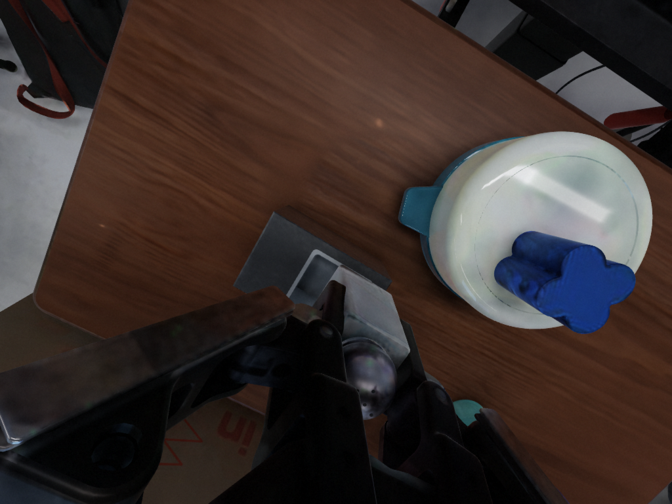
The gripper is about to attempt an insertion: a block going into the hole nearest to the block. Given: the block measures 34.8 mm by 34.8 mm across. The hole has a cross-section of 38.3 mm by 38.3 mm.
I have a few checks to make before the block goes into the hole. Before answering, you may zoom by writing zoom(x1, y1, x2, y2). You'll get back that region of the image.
zoom(210, 230, 470, 490)
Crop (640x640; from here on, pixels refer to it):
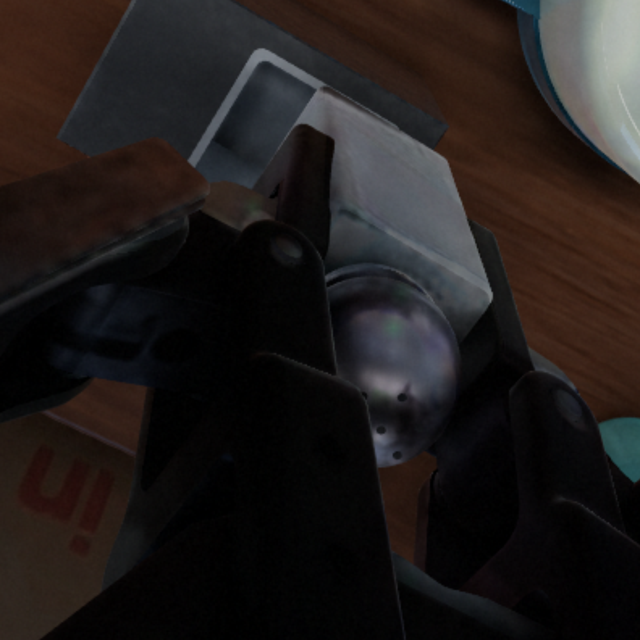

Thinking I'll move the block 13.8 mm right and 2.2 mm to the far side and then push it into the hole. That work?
No. That move goes the wrong way. Shift the block 13.8 mm left and 2.2 mm to the far side. Then push it straight in.

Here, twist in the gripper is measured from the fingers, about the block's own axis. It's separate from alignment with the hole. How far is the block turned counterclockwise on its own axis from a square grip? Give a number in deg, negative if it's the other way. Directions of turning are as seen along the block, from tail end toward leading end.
-1
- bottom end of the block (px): [344, 181]
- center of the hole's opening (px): [288, 156]
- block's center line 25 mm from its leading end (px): [351, 230]
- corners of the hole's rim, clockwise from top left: [261, 57], [391, 132], [313, 249], [187, 179]
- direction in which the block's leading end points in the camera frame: [-0.01, -0.22, 0.98]
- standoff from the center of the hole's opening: 20.5 mm
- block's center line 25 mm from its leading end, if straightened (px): [348, 231]
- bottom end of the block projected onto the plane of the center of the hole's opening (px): [342, 149]
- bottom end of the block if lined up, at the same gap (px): [284, 188]
